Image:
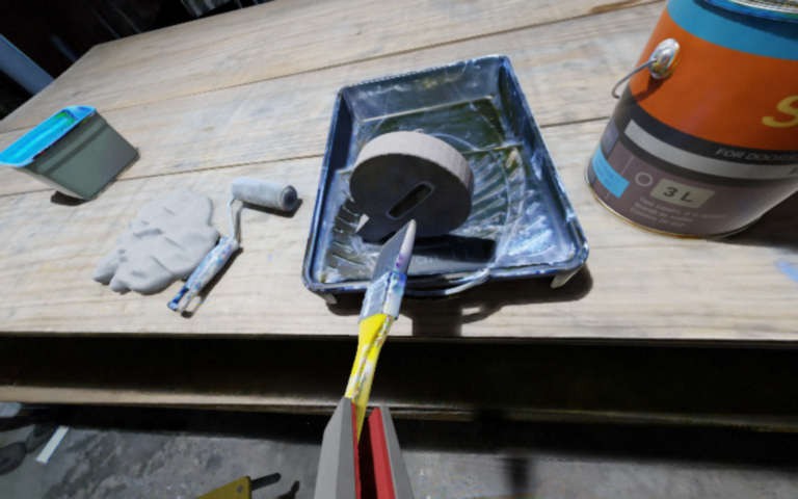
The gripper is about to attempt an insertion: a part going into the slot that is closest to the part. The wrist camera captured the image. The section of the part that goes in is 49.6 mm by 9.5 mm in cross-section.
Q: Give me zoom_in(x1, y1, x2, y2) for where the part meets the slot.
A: zoom_in(220, 130, 560, 470)
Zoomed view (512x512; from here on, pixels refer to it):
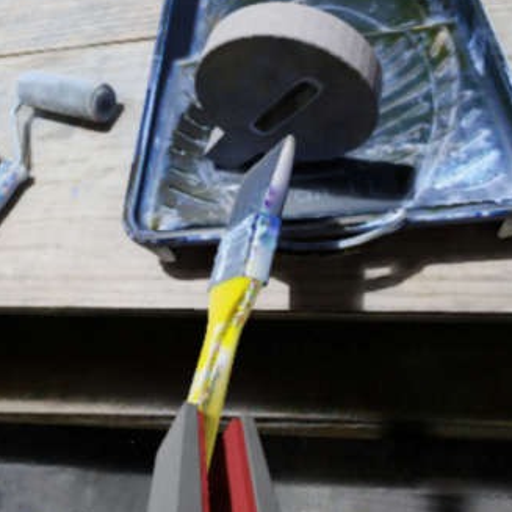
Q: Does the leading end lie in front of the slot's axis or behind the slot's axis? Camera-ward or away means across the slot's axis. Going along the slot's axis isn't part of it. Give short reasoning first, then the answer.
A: Leading end at x=268, y=157, slot at x=282, y=109
Gap along the axis ≈ 24.1 mm
Pushed straight in, it lands at x=279, y=119
Its miss has a component of 10.2 px away from the viewer
Scale that way ≈ 1.18 px/mm
Offset = 10.2 / 1.18 = 8.6 mm
Answer: behind
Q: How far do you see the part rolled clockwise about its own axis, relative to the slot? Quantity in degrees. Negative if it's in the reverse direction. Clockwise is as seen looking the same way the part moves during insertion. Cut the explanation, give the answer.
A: -4
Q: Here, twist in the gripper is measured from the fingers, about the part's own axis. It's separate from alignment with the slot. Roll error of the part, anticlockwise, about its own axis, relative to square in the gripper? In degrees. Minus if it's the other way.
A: -1
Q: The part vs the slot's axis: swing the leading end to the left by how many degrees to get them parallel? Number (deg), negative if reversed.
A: -1
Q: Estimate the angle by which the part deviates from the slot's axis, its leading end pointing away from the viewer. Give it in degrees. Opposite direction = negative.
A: 1
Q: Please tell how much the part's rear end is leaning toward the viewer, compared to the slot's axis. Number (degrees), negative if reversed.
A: 1
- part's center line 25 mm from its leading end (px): x=257, y=200
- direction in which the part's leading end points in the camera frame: [0.21, -0.85, 0.49]
